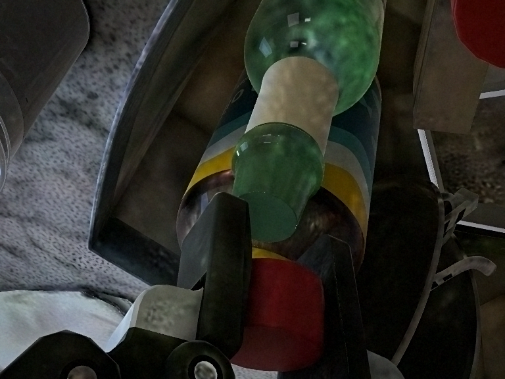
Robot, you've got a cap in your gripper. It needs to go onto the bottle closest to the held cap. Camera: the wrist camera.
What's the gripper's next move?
Tilt the cap's rear end 8 deg left and 8 deg toward the camera, pivoting on its leading end. Move the cap 5.9 mm left and 3.3 mm away from the camera. Then guide it straight on.
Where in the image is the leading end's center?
(270, 285)
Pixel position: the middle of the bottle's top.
(262, 218)
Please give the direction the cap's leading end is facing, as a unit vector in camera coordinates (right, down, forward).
[0.11, -0.78, 0.61]
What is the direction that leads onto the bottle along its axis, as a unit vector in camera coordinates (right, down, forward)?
[0.22, -0.66, 0.72]
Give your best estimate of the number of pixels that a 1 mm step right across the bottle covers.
4.0
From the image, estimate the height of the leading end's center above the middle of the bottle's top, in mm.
21.6 mm
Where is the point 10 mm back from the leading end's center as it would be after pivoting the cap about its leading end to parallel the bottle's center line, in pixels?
(260, 323)
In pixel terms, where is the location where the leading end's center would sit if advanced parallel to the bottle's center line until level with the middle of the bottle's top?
(287, 216)
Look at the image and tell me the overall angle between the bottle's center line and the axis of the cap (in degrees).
11 deg
